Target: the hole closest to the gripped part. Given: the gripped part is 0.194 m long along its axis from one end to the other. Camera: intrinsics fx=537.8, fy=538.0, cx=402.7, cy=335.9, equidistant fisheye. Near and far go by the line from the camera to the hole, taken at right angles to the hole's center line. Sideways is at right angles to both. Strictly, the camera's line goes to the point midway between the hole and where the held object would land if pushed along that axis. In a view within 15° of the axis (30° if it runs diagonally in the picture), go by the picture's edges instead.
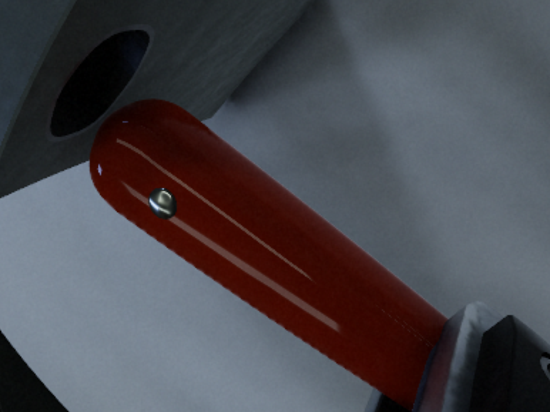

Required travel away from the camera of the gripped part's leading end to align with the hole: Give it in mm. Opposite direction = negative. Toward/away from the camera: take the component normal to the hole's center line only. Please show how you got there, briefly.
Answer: Leading end at (104, 128), hole at (98, 84)
Gap along the axis ≈ 3.1 mm
Pushed straight in, it lands at (93, 115)
Its miss has a component of 19.1 px farther from the camera
Scale that way ≈ 2.78 px/mm
Offset = 19.1 / 2.78 = 6.9 mm
Final answer: -6.9

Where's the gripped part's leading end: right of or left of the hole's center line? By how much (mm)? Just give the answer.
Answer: 3.5 mm left

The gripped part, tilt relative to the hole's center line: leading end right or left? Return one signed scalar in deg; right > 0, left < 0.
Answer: -11

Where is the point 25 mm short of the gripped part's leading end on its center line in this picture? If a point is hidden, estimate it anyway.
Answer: (230, 219)

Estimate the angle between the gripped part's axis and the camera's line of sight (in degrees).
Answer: 66

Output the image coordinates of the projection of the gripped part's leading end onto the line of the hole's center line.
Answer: (110, 98)
